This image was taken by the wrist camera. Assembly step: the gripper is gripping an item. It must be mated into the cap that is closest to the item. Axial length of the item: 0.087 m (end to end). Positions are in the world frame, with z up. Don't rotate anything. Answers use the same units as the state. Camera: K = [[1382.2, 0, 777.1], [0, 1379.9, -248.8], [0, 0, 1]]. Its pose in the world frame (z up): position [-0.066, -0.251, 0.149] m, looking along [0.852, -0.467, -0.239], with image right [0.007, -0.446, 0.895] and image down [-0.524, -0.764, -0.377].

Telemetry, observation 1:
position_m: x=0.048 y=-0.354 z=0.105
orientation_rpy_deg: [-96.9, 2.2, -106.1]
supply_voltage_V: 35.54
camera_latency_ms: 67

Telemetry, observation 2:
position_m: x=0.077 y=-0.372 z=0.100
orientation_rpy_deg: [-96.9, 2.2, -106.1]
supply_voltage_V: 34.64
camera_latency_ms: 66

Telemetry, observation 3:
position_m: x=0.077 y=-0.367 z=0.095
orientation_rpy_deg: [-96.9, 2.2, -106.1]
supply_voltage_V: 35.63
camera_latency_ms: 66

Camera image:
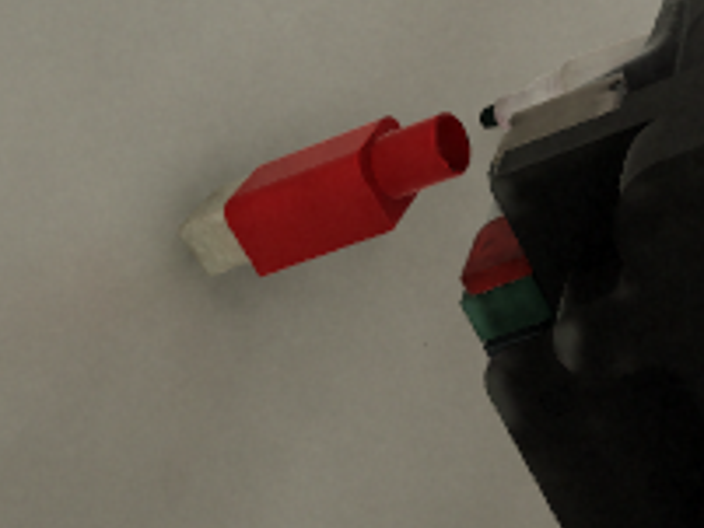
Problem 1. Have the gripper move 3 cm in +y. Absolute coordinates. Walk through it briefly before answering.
Now at x=0.077 y=-0.367 z=0.095
Move by x=0.000 y=0.030 z=0.000
x: 0.077 + 0.000 = 0.077
y: -0.367 + 0.030 = -0.337
z: 0.095 + 0.000 = 0.095
So: x=0.077 y=-0.337 z=0.095
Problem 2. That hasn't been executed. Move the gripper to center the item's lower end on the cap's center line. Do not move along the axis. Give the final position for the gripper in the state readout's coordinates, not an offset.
x=0.071 y=-0.364 z=0.095
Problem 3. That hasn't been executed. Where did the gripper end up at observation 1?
x=0.048 y=-0.354 z=0.105
